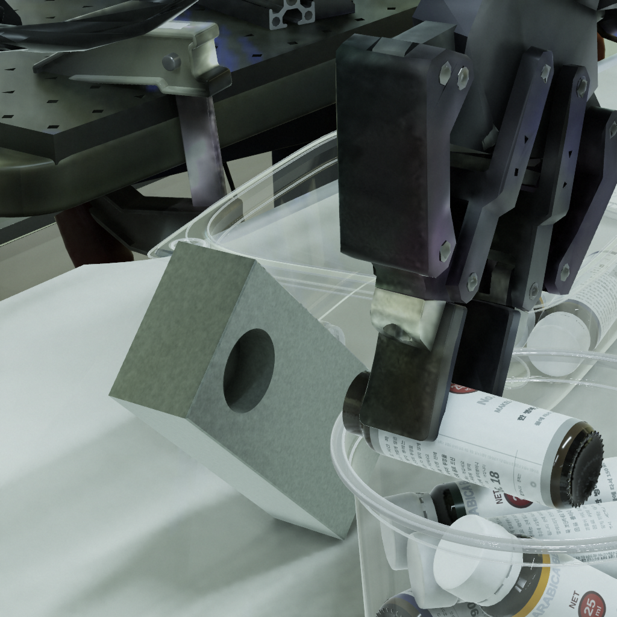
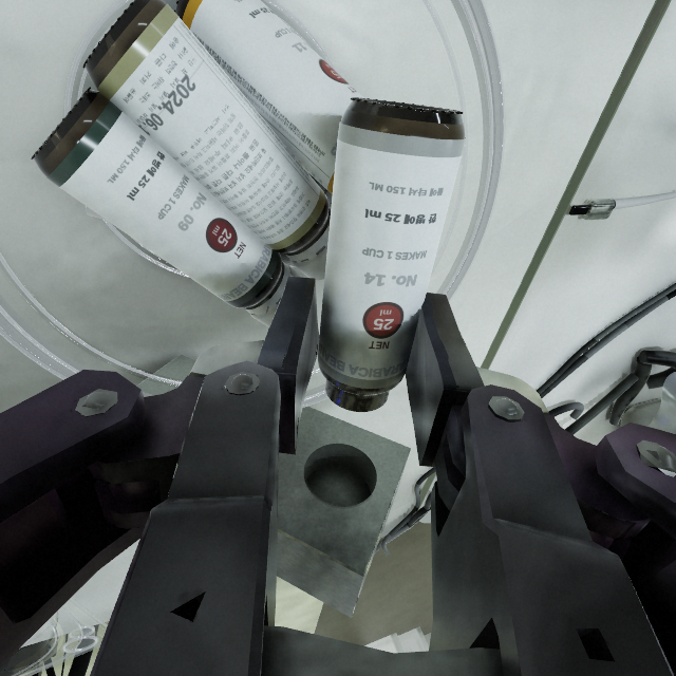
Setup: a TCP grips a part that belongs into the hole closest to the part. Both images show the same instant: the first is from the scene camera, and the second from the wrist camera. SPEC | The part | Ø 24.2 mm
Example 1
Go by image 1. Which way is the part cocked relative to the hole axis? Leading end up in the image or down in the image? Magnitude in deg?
up, 0.9°
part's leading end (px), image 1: (360,402)
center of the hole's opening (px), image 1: (249,371)
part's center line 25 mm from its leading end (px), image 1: (437,425)
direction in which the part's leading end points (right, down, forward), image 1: [-0.82, -0.23, 0.53]
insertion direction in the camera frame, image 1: [-0.82, -0.21, 0.53]
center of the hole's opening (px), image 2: (340,472)
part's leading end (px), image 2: (356,389)
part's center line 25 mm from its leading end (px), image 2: (370,313)
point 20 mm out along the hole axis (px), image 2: (347,433)
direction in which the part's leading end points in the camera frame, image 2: [-0.10, 0.83, 0.55]
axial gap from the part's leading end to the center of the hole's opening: 38.6 mm
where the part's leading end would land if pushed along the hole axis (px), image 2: (341,473)
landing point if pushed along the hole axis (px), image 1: (248,370)
